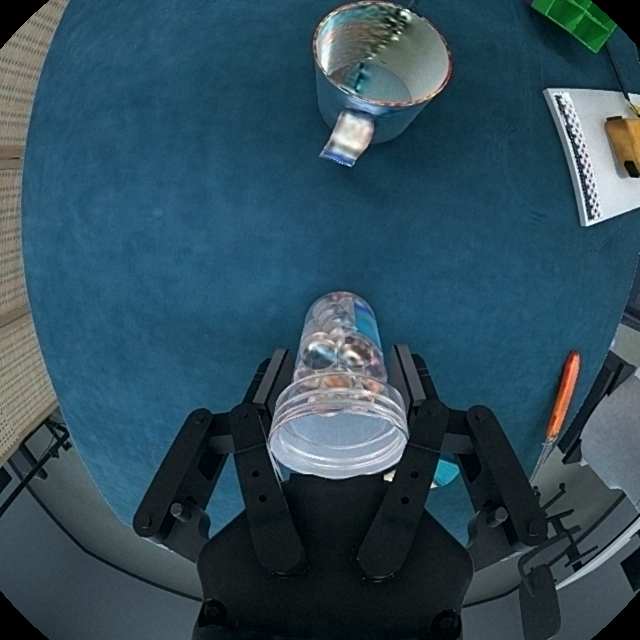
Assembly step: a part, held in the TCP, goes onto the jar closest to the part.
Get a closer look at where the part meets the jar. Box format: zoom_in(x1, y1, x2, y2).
zoom_in(230, 330, 410, 510)
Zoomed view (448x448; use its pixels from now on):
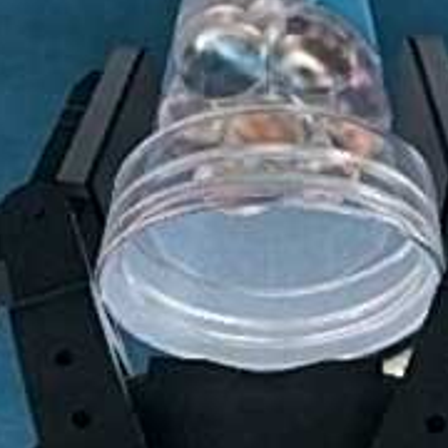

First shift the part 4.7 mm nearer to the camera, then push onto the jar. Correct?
Not yet. That move goes the wrong way. Swing the part's tail end 13.9° nearer to the camera, pivoting on its leading end. Shift the part 4.7 mm further from the camera. Then guide it straight on.

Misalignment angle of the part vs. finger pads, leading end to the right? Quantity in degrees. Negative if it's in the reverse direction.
-1.0

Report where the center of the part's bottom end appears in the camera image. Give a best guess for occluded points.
[274, 212]

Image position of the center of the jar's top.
[270, 207]

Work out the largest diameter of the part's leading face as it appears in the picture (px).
320 px

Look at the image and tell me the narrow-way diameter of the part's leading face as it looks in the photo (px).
189 px

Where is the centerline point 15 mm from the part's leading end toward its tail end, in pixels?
[273, 287]

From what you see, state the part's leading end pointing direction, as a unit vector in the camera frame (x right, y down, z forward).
[0.05, -0.58, 0.81]

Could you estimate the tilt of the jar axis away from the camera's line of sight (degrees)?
39.8°

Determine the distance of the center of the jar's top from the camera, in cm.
13.3 cm

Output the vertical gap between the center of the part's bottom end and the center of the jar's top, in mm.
7.1 mm

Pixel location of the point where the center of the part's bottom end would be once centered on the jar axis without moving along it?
[271, 232]

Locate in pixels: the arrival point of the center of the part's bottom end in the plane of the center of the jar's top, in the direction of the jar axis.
[273, 187]

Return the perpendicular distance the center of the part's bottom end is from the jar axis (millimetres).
4.7 mm
